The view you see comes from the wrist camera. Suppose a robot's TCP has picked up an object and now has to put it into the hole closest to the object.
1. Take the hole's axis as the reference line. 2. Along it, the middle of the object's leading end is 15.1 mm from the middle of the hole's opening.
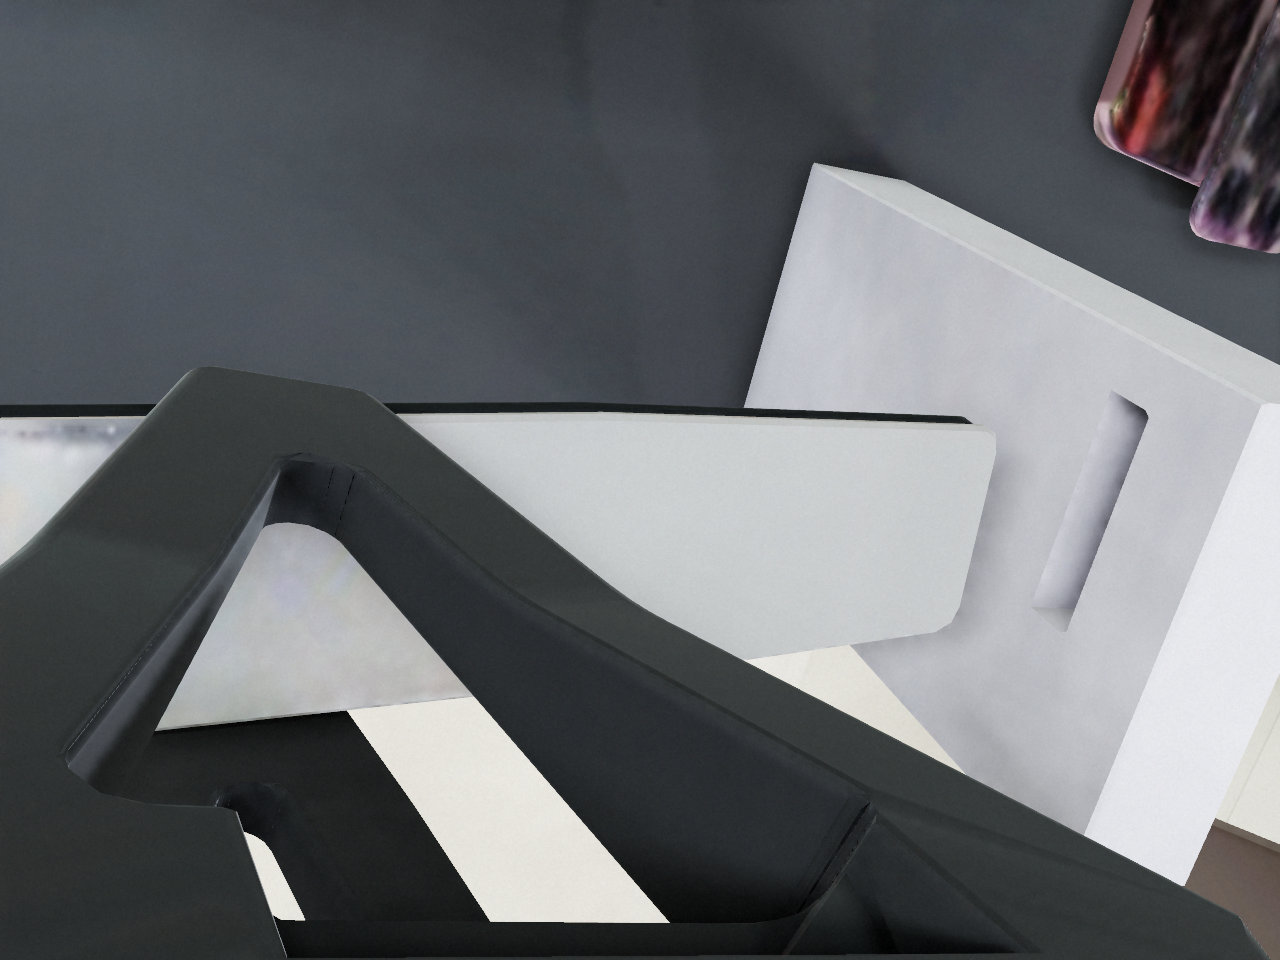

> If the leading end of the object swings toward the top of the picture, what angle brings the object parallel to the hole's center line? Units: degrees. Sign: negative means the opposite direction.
-5
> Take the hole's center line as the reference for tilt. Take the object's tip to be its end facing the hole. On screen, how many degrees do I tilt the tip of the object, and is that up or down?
5°, down
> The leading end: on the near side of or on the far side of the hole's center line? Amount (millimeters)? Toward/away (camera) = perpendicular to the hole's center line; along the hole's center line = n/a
far side, 1.8 mm
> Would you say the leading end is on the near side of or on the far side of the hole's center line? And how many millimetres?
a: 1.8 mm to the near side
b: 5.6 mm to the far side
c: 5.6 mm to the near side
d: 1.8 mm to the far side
d
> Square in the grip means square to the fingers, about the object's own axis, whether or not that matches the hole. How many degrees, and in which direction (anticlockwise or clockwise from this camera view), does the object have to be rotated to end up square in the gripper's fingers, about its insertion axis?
17°, clockwise
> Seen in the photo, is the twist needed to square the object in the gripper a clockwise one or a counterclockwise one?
It's a clockwise twist.
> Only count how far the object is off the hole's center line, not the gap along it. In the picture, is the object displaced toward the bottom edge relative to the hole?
Yes
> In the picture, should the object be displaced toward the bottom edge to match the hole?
No
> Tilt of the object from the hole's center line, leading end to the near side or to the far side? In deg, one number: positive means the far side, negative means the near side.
13
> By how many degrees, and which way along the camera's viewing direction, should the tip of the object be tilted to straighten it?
13° toward the camera
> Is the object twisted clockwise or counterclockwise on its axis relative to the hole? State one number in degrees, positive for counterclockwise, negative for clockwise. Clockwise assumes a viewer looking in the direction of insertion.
5
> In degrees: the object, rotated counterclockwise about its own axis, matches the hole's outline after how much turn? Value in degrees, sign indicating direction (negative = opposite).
-5
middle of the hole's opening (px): (1087,514)
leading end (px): (968,529)
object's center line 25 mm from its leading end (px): (806,536)
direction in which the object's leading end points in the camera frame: [0.81, -0.01, 0.59]
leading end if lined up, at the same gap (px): (981,503)
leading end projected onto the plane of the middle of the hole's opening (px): (1075,539)
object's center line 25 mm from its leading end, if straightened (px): (775,512)
